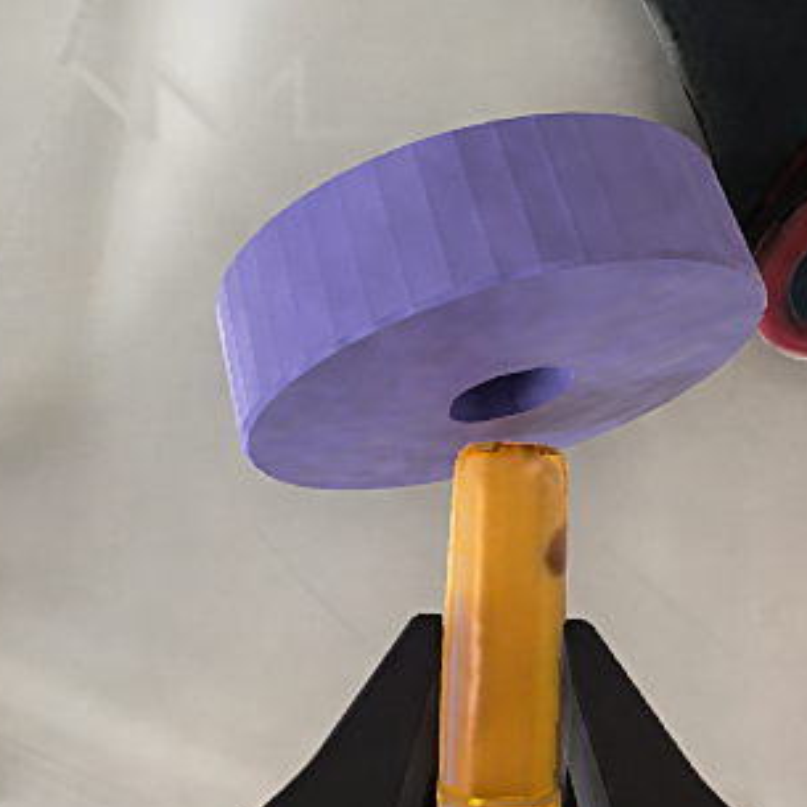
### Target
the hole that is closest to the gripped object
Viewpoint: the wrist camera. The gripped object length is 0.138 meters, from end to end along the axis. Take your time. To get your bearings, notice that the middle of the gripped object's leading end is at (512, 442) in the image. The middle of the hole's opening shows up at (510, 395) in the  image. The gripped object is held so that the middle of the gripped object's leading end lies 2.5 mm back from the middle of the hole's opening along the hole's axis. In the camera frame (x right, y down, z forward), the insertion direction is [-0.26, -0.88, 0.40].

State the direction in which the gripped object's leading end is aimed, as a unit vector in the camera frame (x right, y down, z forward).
[0.05, -0.99, 0.16]
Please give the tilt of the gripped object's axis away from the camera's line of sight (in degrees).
88.0°
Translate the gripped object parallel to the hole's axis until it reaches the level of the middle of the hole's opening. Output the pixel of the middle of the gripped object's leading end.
(506, 421)
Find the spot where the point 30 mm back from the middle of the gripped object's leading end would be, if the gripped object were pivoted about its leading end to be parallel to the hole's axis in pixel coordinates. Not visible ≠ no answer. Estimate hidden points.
(598, 727)
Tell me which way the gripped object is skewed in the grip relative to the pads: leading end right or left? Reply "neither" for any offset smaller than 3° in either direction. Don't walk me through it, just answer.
neither
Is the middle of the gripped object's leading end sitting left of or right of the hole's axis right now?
left
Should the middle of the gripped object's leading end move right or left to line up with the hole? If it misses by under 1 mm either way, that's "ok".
right
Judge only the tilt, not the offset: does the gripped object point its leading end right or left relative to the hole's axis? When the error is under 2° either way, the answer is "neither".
right
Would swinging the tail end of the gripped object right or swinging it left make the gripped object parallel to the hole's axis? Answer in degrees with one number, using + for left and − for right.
-19.4
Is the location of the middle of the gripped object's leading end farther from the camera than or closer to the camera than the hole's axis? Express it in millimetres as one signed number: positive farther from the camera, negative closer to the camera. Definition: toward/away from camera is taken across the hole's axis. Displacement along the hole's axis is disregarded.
8.4
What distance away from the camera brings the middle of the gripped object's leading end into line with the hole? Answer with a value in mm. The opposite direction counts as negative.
-8.4
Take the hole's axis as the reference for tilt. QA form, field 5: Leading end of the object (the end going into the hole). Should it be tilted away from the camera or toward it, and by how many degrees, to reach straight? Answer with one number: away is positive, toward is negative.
13.5°
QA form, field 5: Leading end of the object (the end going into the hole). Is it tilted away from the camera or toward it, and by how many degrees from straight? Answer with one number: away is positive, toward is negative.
-13.5°
